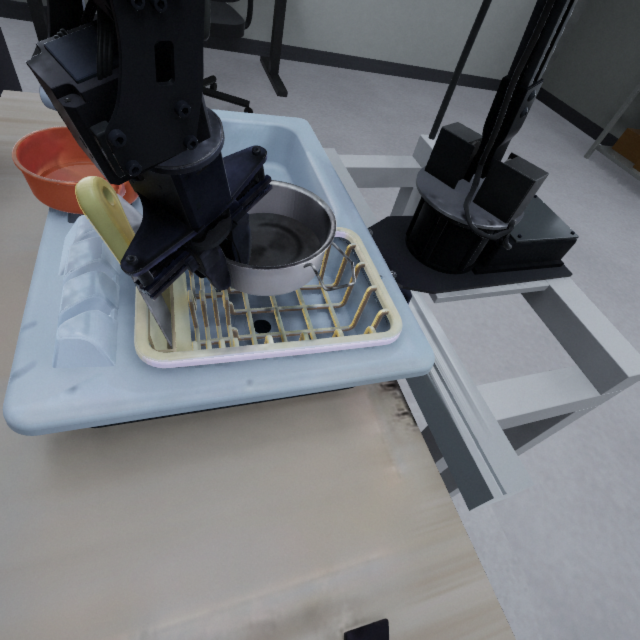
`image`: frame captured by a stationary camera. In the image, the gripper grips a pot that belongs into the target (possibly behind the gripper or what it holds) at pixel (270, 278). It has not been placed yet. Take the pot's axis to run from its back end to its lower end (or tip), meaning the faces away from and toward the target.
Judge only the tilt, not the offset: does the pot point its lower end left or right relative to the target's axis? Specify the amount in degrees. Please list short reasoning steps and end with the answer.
Lower end at (266, 256)
30 mm back along its center line: (266, 224)
If it were straight, that would be at (270, 224)
The difference has a component of 4.5 px left
At about 1.45 px/mm, that's 4.5 / 1.45 = 3.1 mm
Its back end leans asin(3.1 / 30) = 6° that way, so its lower end points right
Answer: 6° right
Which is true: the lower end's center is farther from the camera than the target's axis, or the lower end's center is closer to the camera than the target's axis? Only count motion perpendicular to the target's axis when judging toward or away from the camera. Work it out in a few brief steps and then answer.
Lower end at (266, 256), target at (270, 278)
Gap along the axis ≈ 10.3 mm
Pushed straight in, it lands at (264, 266)
Its miss has a component of 11.1 px farther from the camera
Scale that way ≈ 0.89 px/mm
Offset = 11.1 / 0.89 = 12.5 mm
Answer: farther
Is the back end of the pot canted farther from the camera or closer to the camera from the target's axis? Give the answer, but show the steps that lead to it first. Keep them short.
Lower end at (266, 256)
30 mm back along its center line: (266, 224)
If it were straight, that would be at (270, 224)
The difference has a component of 1.3 px closer to the camera
At about 0.86 px/mm, that's 1.3 / 0.86 = 1.5 mm
Its back end leans asin(1.5 / 30) = 3° that way, so its lower end points farther from the camera
Answer: closer
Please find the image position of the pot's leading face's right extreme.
(320, 261)
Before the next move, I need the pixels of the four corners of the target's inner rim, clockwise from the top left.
(146, 228), (350, 229), (400, 330), (146, 355)
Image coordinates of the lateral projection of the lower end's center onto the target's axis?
(272, 268)
